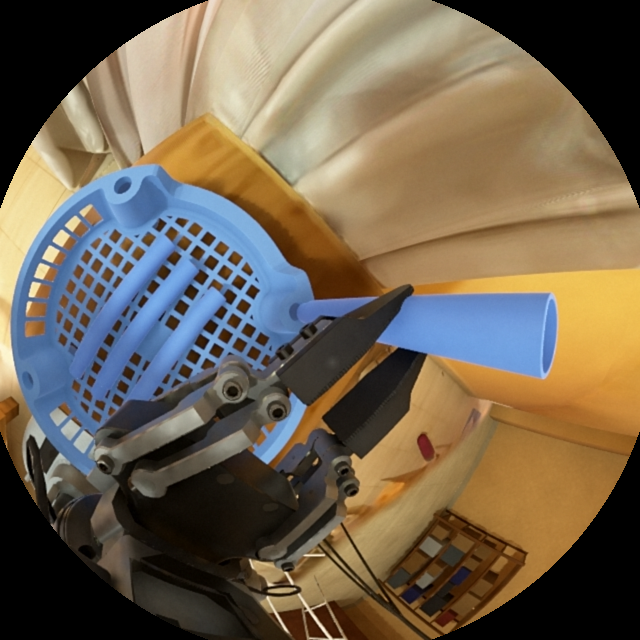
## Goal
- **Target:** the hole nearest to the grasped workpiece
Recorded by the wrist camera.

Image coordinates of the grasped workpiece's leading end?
x=306, y=312
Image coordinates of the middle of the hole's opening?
x=298, y=312
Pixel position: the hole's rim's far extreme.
x=307, y=312
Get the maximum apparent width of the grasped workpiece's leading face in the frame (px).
20 px
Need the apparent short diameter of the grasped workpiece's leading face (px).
19 px
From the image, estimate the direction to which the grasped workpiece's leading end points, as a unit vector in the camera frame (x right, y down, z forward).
[-0.37, -0.06, 0.93]
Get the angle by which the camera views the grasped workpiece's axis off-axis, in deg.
19°
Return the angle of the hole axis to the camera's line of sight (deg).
22°
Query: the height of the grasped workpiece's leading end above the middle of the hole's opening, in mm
13.4 mm
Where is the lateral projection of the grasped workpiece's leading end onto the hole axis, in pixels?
x=304, y=312
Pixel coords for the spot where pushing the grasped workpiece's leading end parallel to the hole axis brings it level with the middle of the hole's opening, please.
x=300, y=312
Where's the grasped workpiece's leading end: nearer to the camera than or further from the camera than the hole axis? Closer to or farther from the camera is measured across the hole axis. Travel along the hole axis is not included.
Further
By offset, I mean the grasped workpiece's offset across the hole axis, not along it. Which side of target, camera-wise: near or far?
Far.
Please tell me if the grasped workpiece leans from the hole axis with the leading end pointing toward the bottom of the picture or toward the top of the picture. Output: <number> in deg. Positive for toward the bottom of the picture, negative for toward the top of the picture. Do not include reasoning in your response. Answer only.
0
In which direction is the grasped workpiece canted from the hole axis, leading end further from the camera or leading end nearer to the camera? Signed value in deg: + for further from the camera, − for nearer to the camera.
6
